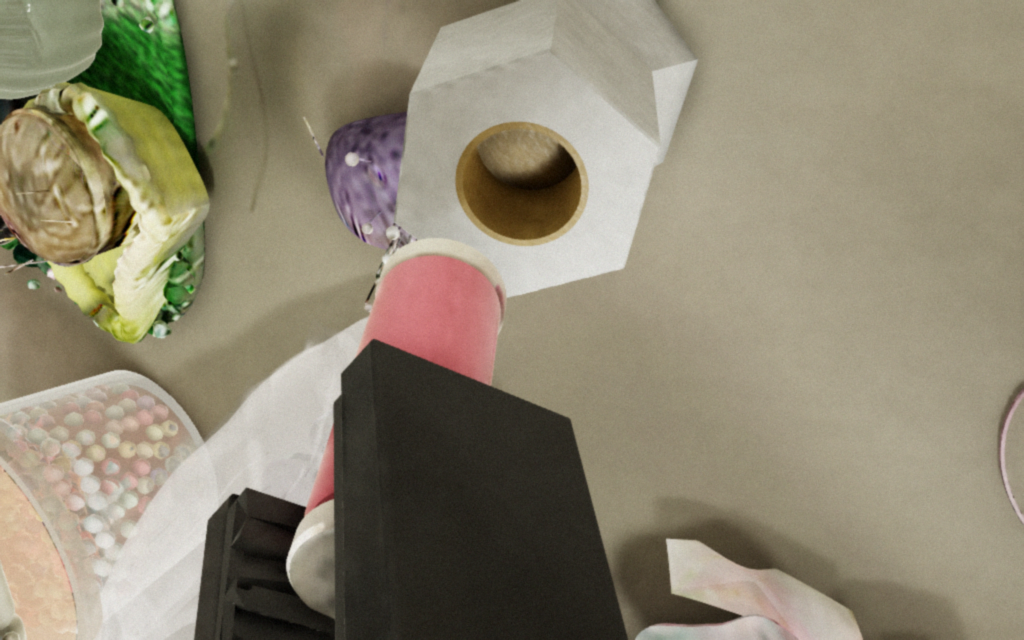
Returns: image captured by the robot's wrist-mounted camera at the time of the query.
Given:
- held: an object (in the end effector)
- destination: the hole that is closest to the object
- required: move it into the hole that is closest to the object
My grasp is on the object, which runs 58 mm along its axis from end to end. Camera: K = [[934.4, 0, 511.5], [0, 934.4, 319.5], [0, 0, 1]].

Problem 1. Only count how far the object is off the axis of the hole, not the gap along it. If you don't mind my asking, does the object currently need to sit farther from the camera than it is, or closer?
closer

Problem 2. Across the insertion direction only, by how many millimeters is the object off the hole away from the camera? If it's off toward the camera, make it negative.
+4.6 mm

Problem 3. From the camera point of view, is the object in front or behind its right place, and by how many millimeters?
Behind, 4.6 mm

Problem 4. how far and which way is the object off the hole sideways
9.4 mm left

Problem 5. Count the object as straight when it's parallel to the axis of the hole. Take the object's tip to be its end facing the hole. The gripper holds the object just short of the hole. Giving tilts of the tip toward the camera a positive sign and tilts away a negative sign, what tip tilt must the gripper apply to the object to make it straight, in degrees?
-2°

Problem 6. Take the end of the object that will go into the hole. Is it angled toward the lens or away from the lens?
Toward the lens

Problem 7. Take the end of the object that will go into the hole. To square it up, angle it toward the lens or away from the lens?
Away from the lens
